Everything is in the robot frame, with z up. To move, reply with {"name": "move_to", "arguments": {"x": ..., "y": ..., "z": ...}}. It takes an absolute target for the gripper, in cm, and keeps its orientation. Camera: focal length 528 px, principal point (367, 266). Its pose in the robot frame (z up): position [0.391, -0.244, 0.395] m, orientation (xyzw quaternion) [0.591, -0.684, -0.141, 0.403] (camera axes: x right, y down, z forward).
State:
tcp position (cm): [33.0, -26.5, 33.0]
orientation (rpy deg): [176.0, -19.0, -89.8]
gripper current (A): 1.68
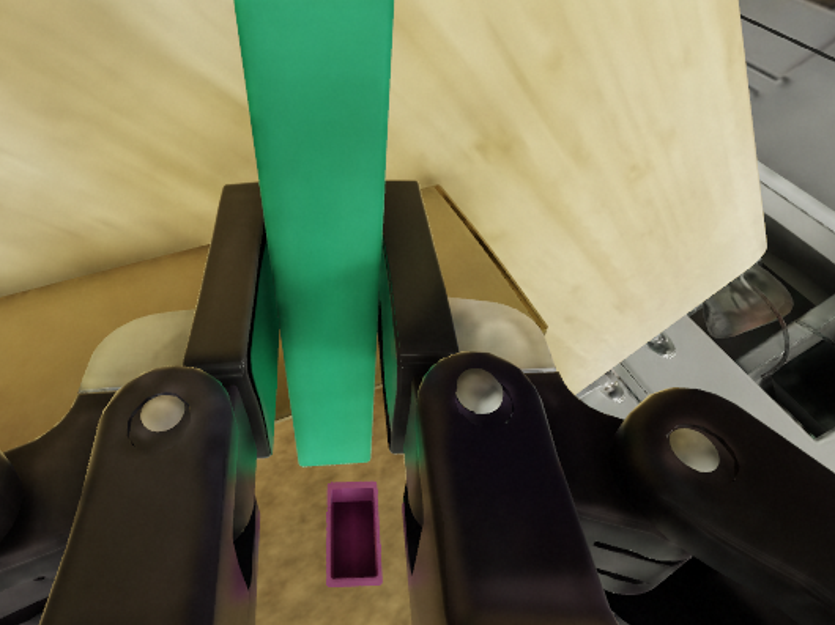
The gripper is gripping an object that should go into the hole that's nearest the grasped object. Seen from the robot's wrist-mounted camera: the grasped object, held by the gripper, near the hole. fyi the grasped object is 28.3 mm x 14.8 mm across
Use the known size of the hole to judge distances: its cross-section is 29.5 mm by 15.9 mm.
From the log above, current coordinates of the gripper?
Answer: [33.0, -26.5, 33.0]

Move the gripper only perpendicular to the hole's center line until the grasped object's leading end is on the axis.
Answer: {"name": "move_to", "arguments": {"x": 33.0, "y": -27.1, "z": 33.0}}
